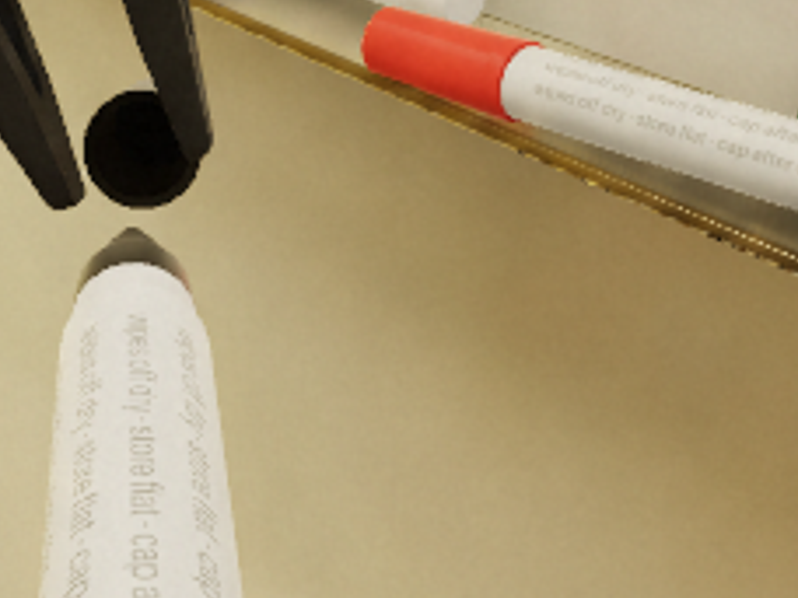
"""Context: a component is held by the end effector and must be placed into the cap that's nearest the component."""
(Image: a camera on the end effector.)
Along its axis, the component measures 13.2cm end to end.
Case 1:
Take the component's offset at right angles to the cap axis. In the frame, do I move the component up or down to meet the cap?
up
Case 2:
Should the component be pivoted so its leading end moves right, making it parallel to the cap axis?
yes
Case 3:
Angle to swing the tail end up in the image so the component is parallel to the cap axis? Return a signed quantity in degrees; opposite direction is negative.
11
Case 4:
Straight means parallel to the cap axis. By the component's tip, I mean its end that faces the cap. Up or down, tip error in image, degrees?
Up 11°
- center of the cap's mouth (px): (142,149)
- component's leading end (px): (132,235)
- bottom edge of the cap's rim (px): (142,198)
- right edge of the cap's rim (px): (191,150)
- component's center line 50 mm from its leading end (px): (136,418)
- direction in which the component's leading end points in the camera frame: [0.00, -0.26, 0.97]
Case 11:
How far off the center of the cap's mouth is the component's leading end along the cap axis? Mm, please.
Unclear from nearly end-on: about 29 to 54 mm. A side view would settle it.
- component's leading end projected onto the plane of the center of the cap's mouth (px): (148,196)
